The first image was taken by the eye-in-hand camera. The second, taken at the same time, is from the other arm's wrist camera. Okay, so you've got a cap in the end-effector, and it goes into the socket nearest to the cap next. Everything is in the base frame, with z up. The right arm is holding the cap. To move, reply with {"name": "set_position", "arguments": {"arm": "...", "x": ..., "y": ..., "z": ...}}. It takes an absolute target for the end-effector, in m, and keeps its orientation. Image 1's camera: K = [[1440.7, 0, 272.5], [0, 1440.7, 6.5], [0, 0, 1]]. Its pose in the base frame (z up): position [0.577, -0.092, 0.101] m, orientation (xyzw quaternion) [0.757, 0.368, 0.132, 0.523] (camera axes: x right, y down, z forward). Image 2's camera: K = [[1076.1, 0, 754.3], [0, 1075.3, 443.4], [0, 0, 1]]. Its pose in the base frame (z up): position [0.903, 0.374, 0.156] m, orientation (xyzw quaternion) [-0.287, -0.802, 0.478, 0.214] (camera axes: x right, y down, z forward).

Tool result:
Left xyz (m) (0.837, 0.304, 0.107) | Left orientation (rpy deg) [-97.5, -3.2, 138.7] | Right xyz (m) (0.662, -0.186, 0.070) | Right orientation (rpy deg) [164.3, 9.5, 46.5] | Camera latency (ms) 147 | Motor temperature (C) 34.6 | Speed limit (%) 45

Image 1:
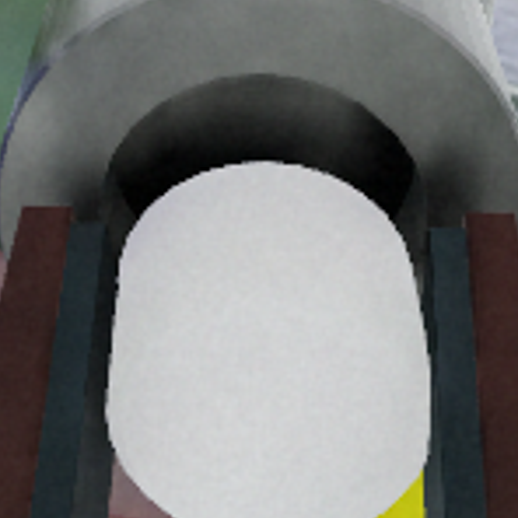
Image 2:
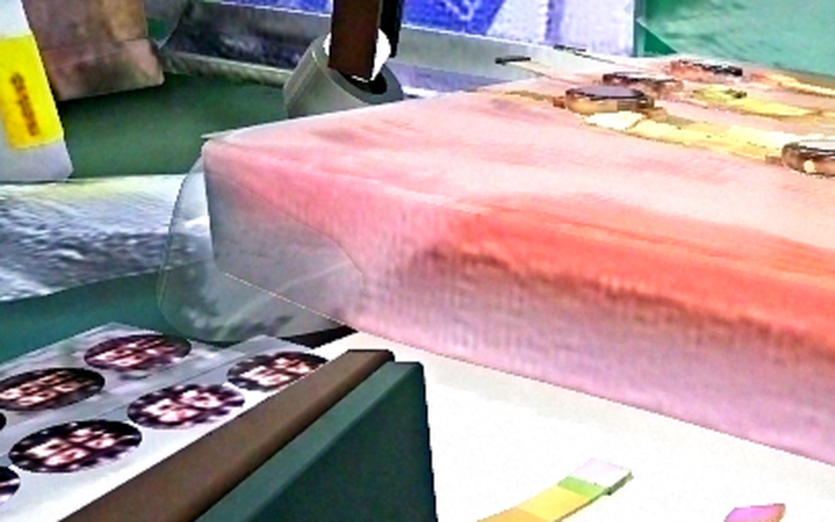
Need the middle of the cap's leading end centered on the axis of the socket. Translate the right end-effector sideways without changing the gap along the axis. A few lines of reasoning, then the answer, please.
Now at (0.662, -0.186, 0.070)
Move by (-0.004, 0.003, -0.004)
x: 0.662 - 0.004 = 0.658
y: -0.186 + 0.003 = -0.183
z: 0.070 - 0.004 = 0.066
Answer: {"name": "set_position", "arguments": {"arm": "right", "x": 0.658, "y": -0.183, "z": 0.066}}
